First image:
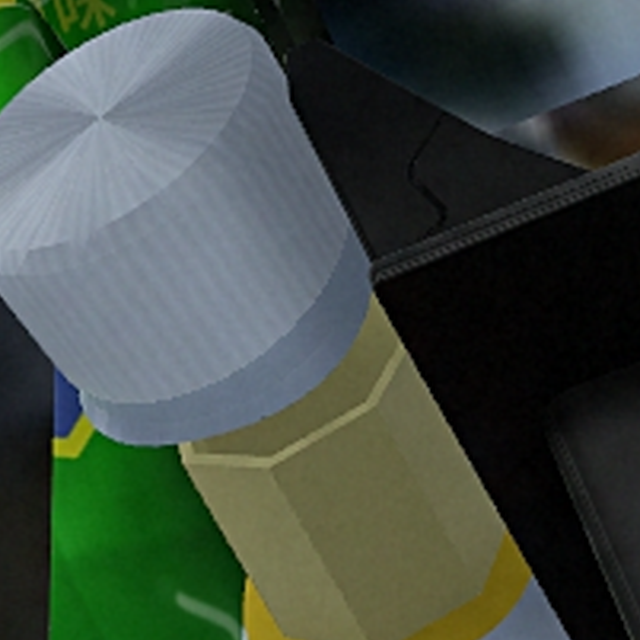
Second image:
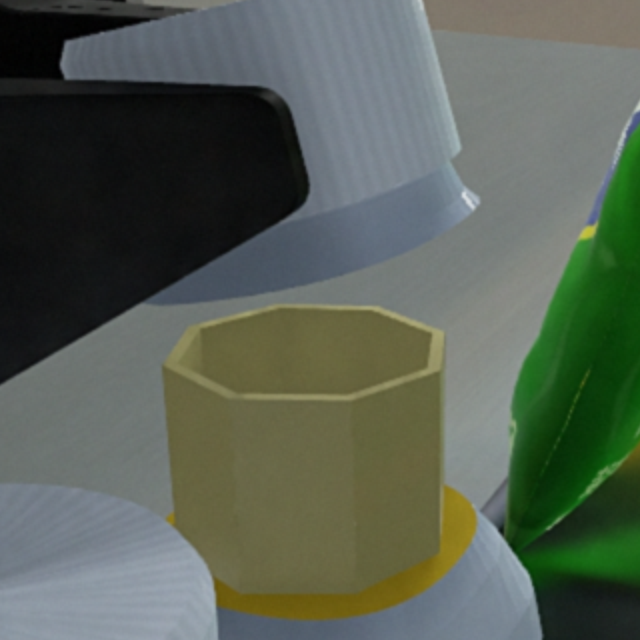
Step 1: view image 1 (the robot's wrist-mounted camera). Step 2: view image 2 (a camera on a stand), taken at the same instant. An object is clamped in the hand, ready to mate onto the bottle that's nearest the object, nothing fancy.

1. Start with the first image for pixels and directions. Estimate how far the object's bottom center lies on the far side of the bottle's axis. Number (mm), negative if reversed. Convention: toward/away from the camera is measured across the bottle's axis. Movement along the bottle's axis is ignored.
0.4
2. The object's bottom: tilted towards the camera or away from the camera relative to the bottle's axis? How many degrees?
15° away
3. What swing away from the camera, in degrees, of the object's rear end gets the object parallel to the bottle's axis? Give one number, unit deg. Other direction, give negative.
15
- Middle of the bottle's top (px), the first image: [289, 367]
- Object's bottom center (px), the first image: [219, 293]
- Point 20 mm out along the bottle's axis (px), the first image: [202, 214]
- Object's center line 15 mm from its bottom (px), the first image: [154, 196]
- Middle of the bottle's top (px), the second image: [311, 347]
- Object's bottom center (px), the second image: [313, 243]
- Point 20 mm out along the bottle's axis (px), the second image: [304, 170]
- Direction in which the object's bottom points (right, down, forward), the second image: [0.21, 0.92, 0.33]
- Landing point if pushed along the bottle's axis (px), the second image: [317, 339]
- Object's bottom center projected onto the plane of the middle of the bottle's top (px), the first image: [268, 377]
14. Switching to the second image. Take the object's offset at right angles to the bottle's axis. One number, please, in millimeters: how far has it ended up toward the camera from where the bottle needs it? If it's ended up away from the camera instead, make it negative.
-2.6 mm
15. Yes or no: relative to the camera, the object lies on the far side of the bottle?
Yes
